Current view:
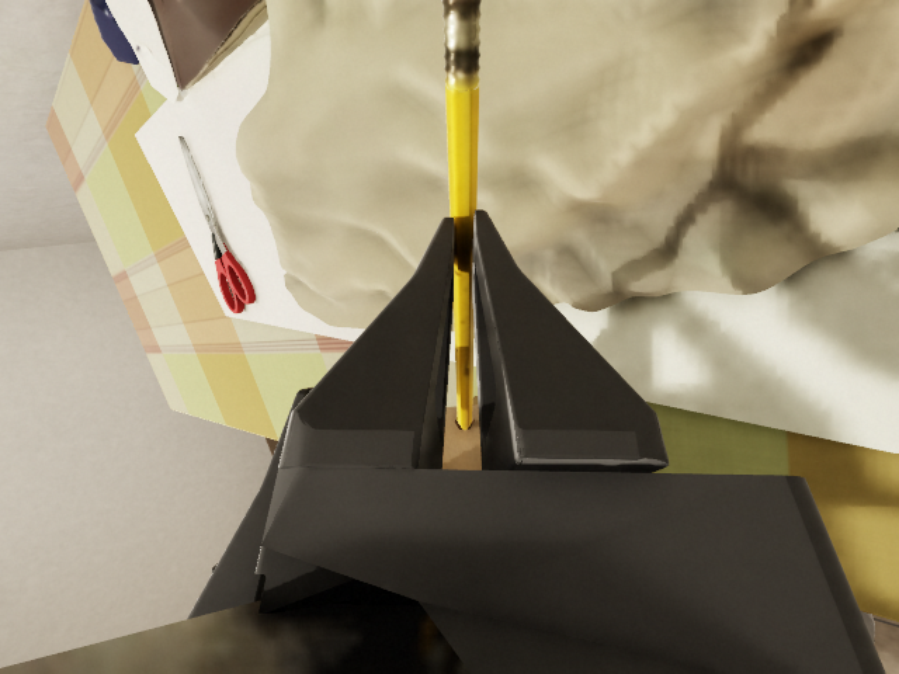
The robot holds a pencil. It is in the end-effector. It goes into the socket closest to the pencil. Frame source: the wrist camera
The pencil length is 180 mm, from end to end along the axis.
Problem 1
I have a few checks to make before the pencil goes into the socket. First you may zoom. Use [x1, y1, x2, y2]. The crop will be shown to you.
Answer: [390, 360, 540, 510]
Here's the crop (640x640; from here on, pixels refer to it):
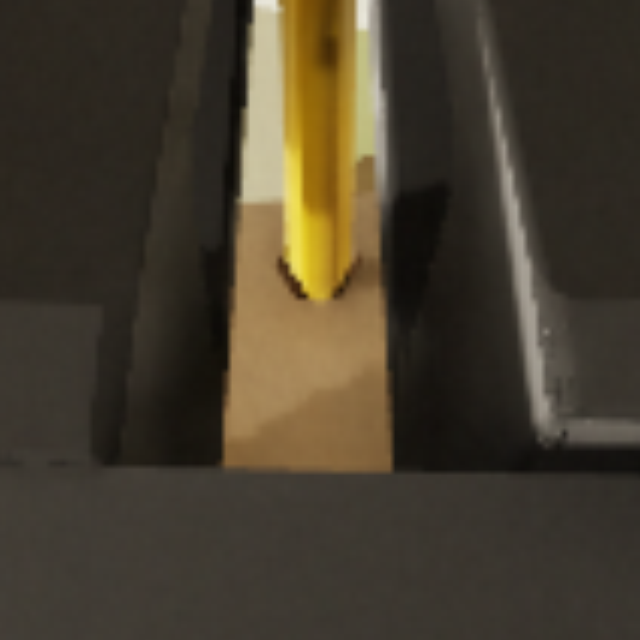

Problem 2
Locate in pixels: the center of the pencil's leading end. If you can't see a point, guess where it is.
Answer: (320, 291)

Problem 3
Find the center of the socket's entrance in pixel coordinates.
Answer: (318, 262)

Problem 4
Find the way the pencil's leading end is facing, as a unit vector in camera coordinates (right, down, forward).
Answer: [0.04, 0.66, 0.75]

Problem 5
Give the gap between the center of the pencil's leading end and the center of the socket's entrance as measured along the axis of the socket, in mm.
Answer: 1

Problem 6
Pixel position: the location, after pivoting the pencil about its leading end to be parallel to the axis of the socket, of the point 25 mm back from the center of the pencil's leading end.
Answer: (296, 188)

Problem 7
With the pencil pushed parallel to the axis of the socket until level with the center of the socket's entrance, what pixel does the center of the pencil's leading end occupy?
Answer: (320, 295)

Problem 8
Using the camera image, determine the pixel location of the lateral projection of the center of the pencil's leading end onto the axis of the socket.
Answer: (318, 259)

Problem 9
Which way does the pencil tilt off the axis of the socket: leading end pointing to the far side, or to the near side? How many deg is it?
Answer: 1.5° to the far side

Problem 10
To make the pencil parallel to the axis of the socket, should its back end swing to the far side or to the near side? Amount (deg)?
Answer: 1.5° to the far side

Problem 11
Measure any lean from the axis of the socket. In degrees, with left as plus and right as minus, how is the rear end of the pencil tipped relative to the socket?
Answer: -5.9°

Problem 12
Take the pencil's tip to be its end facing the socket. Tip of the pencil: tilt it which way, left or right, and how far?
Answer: 5.9° to the right

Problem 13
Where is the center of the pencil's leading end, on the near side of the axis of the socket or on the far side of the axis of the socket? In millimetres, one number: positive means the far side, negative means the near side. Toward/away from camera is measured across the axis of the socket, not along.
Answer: -5

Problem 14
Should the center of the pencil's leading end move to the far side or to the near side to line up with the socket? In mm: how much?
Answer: 5 mm to the far side

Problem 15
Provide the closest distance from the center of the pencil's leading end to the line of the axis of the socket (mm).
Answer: 5
